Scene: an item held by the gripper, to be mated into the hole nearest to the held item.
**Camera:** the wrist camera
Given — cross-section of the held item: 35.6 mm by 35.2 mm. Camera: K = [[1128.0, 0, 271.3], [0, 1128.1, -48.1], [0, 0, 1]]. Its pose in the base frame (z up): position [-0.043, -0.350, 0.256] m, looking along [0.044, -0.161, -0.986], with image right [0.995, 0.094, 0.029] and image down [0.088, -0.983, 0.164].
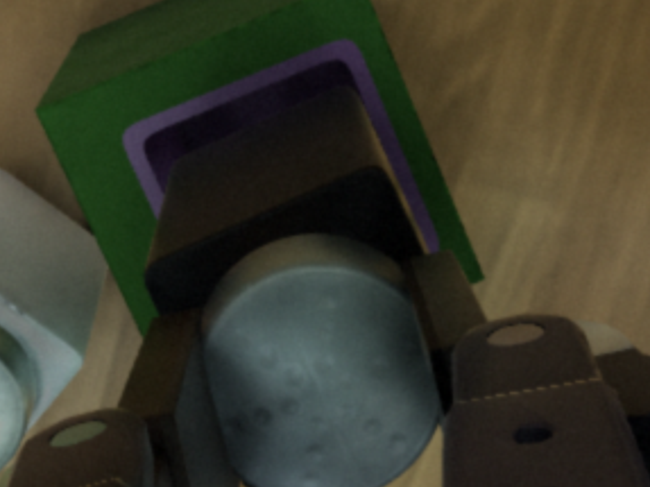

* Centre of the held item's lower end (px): x=299, y=208
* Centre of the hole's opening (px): x=282, y=193
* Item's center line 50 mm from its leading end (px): x=313, y=331
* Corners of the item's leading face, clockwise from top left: x=166, y=161, x=351, y=78, x=431, y=255, x=249, y=335
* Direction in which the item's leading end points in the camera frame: [-0.01, -0.10, 0.99]
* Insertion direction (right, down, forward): [-0.03, -0.16, 0.99]
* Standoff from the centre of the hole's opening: 7.9 mm
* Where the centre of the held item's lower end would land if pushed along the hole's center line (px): x=297, y=191
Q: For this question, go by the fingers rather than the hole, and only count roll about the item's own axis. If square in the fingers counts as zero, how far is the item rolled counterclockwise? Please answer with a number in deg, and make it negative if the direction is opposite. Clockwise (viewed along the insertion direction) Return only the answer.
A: +11
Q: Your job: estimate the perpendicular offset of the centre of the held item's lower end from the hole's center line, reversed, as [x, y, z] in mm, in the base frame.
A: [-2.6, -0.5, 0.0]
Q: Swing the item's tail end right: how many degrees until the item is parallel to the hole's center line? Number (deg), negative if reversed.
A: +1
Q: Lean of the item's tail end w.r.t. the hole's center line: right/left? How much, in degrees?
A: Left, 1°
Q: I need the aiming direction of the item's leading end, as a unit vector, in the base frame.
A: [0.02, -0.06, -1.00]
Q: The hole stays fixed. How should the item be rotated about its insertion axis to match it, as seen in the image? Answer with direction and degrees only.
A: clockwise 2 degrees
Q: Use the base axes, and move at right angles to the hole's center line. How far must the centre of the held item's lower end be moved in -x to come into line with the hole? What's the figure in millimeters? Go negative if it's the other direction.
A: +2.6
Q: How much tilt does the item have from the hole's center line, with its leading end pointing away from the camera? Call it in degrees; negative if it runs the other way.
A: +4
